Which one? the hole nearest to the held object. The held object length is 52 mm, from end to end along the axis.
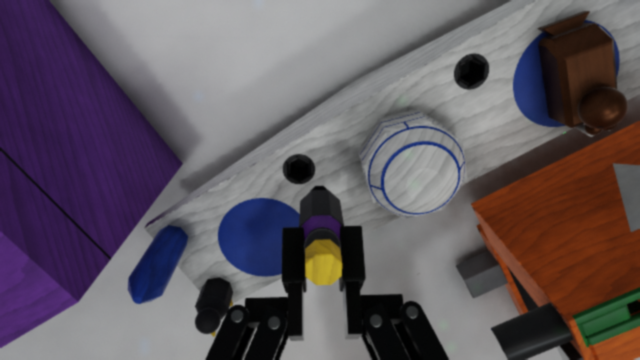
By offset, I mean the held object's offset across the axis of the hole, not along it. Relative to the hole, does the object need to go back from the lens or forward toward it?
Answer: Forward toward the lens, 1 mm.
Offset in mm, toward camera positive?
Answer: -1 mm
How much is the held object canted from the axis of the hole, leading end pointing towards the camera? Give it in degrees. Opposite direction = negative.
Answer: -0.9
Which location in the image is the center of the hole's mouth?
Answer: (298, 169)
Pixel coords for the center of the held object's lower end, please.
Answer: (319, 191)
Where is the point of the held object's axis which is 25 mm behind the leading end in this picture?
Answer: (321, 223)
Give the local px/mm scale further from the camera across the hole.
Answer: 2.2
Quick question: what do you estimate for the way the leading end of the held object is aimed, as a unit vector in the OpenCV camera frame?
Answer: [-0.02, -0.38, 0.92]
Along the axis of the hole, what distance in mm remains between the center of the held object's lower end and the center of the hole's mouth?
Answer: 20 mm
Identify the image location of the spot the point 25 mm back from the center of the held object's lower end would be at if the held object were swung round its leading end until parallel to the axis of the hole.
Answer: (321, 224)
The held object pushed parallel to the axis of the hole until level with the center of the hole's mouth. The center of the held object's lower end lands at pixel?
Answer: (317, 171)
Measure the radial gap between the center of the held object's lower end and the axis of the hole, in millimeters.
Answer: 8 mm
